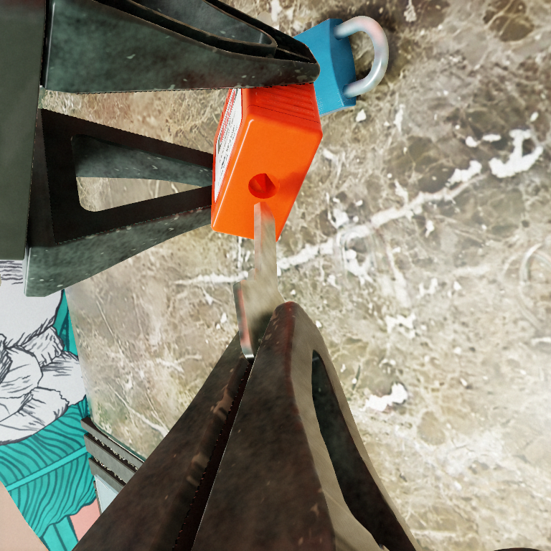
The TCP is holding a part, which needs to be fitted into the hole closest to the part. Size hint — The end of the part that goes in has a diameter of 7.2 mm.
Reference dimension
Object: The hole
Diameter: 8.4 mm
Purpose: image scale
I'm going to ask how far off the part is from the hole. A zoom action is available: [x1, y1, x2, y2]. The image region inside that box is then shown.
[150, 130, 310, 290]
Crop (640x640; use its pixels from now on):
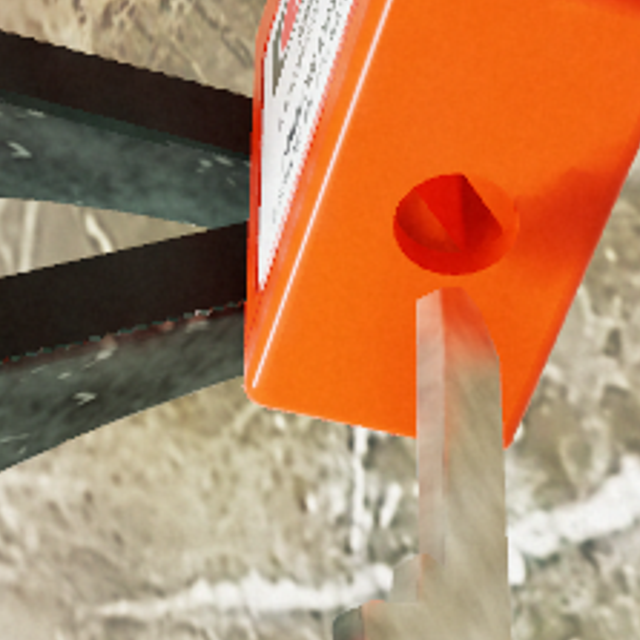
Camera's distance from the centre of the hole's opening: 17.3 cm
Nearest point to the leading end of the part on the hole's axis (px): (458, 269)
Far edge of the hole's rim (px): (459, 275)
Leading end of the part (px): (457, 304)
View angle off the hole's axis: 37°
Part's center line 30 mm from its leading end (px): (465, 626)
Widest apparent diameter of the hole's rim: 126 px
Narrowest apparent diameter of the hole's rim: 102 px
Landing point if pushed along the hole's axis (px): (455, 259)
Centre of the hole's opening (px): (456, 225)
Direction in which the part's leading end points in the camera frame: [-0.03, -0.70, 0.72]

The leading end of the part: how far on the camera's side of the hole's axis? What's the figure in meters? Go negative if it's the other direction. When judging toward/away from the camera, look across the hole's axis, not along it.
-0.0029

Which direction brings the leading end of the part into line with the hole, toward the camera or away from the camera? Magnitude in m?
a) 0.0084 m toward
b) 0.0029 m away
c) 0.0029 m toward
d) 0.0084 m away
c
